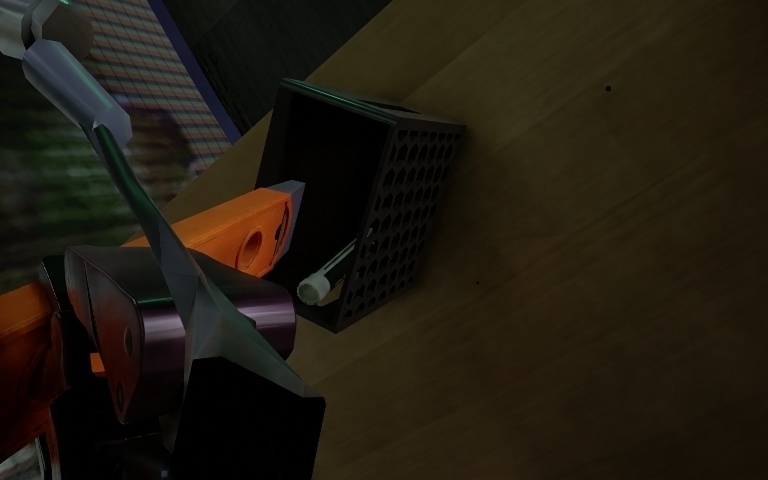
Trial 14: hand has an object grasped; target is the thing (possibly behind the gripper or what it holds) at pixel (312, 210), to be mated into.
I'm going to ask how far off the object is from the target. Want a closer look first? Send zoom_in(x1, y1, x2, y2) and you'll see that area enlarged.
zoom_in(110, 0, 500, 390)
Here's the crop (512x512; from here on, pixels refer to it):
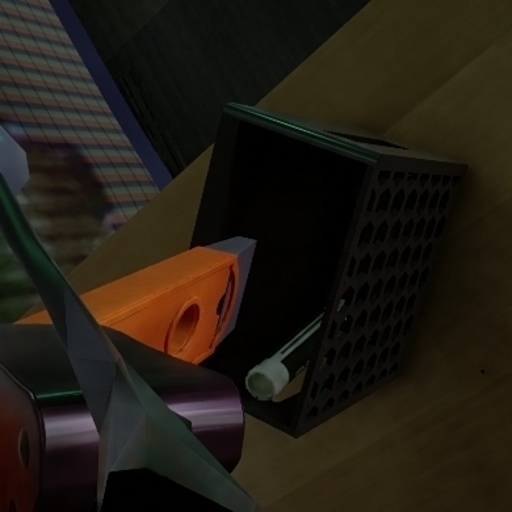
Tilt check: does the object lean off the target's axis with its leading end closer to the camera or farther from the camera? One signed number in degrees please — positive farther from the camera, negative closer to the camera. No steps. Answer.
8
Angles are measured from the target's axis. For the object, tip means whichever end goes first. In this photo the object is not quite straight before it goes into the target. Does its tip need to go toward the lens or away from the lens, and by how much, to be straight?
Toward the lens, 8°
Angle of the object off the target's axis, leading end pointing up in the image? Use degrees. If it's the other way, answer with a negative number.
9
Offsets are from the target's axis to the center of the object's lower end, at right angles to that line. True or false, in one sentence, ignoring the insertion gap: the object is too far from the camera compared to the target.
True, it is too far from the camera.
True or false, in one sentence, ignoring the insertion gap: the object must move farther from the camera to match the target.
False, it must not move farther from the camera.
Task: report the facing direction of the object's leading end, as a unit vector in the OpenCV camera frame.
[0.24, -0.27, 0.93]
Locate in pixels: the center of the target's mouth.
[265, 276]
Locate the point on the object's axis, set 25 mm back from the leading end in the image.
[212, 297]
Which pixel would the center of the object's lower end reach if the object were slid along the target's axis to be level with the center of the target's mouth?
[260, 278]
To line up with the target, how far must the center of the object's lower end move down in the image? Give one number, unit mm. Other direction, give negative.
-0.3
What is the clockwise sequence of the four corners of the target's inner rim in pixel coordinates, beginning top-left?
[240, 119], [368, 164], [289, 428], [177, 372]
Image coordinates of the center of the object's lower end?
[236, 282]
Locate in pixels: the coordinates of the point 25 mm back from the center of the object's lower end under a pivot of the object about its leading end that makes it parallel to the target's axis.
[202, 289]
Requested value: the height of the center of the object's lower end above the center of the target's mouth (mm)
20.1
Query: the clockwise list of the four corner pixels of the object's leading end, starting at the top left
[238, 233], [257, 240], [234, 330], [216, 323]
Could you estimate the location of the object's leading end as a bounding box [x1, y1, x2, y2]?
[216, 233, 257, 330]
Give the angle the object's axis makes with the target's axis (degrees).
12
